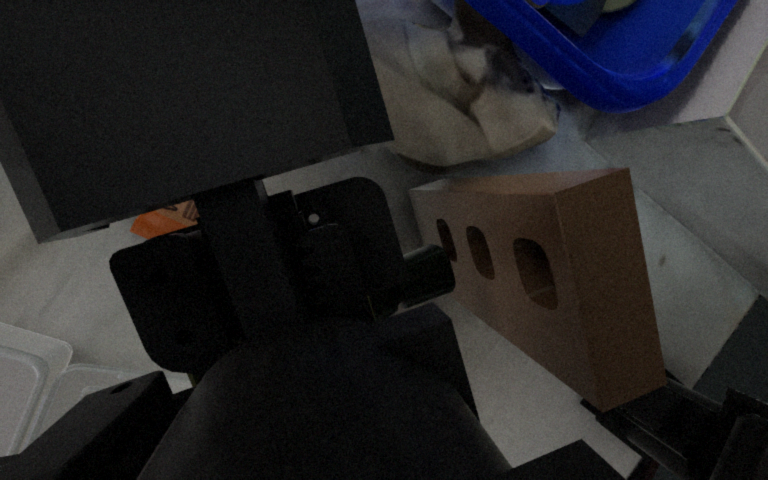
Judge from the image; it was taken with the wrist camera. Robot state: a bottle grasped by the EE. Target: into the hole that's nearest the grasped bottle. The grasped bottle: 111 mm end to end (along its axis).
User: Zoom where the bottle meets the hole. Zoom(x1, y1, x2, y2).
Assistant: zoom(310, 150, 540, 380)
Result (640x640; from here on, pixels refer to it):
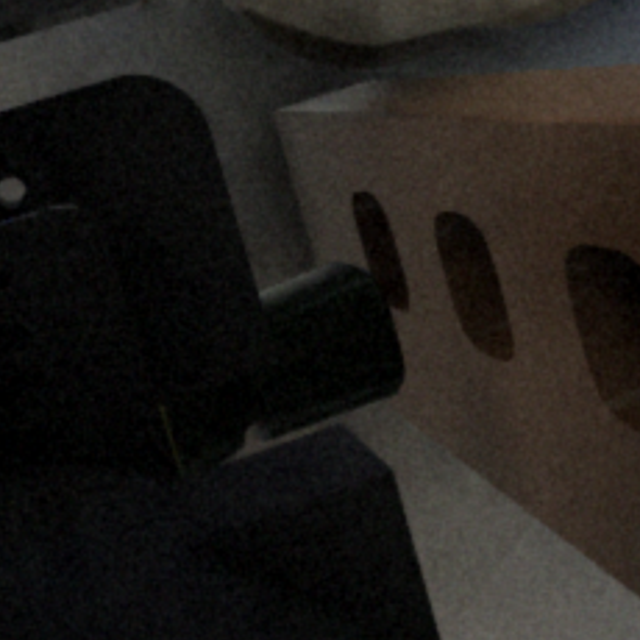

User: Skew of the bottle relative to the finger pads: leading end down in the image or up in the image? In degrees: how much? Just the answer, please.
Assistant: 0 degrees

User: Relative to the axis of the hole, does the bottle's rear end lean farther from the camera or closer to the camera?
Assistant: Closer

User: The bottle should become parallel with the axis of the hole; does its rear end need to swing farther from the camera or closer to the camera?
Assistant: Farther

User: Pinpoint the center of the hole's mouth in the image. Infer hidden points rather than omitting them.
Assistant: [472, 285]

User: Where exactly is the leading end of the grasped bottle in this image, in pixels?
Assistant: [372, 324]

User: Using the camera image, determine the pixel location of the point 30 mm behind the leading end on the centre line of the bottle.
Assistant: [206, 388]

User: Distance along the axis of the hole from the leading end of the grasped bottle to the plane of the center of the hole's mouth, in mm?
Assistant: 17.8 mm

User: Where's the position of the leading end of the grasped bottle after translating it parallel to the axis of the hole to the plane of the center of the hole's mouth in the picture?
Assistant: [469, 289]
